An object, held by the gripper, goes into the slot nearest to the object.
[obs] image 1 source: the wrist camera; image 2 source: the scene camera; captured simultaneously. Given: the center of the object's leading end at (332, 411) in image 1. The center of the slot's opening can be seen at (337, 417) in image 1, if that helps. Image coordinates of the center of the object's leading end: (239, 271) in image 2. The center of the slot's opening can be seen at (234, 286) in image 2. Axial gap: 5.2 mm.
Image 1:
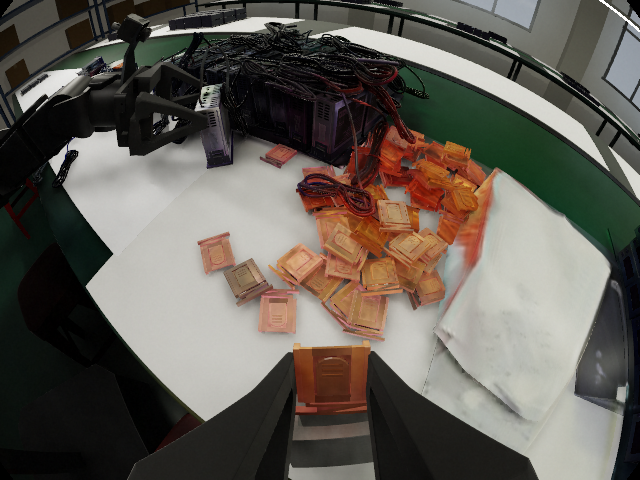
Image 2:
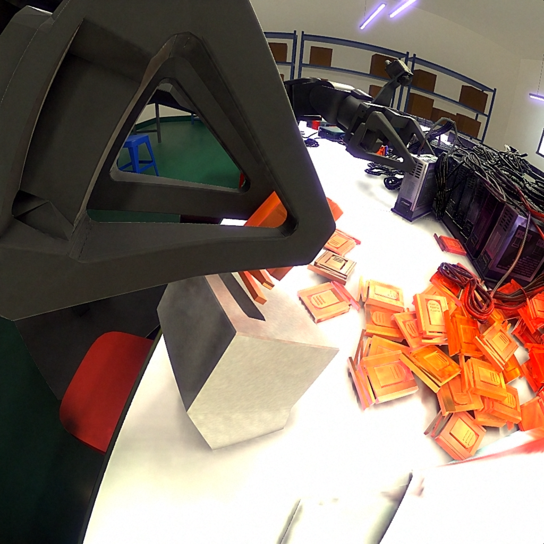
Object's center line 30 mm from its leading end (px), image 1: (331, 358)
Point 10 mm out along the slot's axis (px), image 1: (335, 405)
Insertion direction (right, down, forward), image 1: [0.13, 0.94, 0.32]
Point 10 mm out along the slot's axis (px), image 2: (249, 261)
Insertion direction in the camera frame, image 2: [-0.52, 0.83, 0.20]
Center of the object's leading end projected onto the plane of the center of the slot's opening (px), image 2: (232, 284)
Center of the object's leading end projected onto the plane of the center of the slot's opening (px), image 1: (333, 417)

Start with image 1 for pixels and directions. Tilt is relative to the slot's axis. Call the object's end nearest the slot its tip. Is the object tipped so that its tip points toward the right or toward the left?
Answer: Its tip points toward the left.

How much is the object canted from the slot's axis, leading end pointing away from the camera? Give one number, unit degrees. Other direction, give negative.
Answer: -9

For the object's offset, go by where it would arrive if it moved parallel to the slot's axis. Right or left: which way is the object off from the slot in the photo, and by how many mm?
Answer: Left, 2 mm
